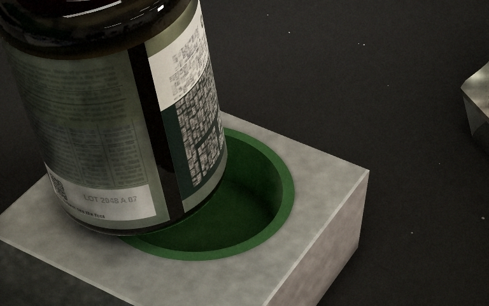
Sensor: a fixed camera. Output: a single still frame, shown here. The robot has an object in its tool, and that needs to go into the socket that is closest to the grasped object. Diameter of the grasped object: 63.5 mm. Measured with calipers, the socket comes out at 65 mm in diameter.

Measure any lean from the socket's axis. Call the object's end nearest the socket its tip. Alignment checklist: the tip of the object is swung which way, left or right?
right
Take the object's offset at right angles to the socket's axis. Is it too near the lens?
No
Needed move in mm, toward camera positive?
1.2 mm
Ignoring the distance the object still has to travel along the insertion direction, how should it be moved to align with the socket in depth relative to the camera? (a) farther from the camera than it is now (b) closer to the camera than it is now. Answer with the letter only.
b
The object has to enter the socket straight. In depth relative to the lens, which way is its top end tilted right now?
Toward the lens
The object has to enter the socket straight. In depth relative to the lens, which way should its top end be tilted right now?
Away from the lens
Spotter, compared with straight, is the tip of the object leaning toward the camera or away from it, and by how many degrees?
Away from the camera, 3°
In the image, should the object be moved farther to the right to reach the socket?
Yes
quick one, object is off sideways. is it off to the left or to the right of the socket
to the left
